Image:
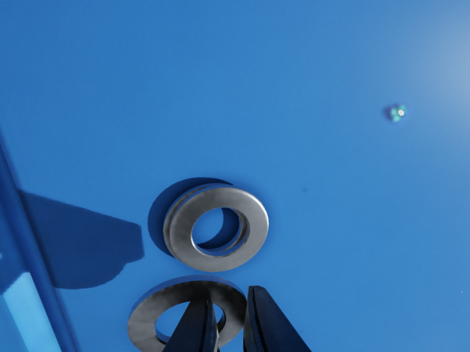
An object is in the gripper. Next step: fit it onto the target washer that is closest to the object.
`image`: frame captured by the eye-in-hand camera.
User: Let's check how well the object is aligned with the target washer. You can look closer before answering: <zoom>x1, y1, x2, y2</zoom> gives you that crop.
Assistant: <zoom>60, 62, 350, 352</zoom>
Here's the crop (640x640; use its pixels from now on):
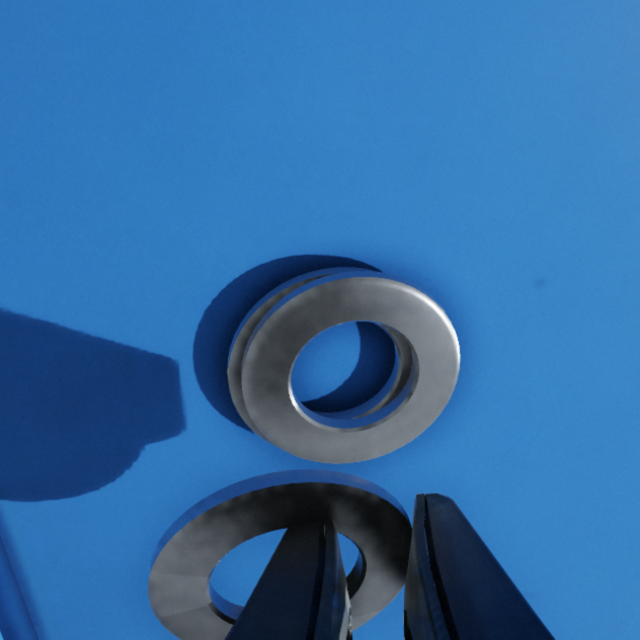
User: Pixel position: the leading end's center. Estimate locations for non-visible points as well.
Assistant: (284, 560)
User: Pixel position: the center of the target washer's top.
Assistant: (354, 378)
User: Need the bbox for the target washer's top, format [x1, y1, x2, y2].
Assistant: [242, 280, 460, 467]
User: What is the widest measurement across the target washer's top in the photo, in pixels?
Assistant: 223 px
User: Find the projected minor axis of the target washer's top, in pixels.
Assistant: 181 px
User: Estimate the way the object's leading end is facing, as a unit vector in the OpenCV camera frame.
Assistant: [-0.22, -0.54, 0.81]
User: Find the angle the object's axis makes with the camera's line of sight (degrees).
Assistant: 53 deg
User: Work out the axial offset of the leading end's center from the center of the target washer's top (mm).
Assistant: 21 mm
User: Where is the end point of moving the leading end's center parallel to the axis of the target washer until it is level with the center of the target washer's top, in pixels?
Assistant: (268, 443)
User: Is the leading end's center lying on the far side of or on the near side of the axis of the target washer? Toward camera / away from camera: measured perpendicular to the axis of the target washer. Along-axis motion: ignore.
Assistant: far side
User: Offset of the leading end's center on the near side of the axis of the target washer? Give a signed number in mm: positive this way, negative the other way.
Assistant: -7
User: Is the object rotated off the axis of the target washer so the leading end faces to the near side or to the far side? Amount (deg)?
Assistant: near side, 7 deg
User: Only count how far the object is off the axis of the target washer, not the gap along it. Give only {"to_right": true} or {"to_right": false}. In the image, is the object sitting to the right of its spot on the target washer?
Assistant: {"to_right": false}
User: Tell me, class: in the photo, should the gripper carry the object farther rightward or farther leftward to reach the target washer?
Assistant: It should carry it farther rightward.
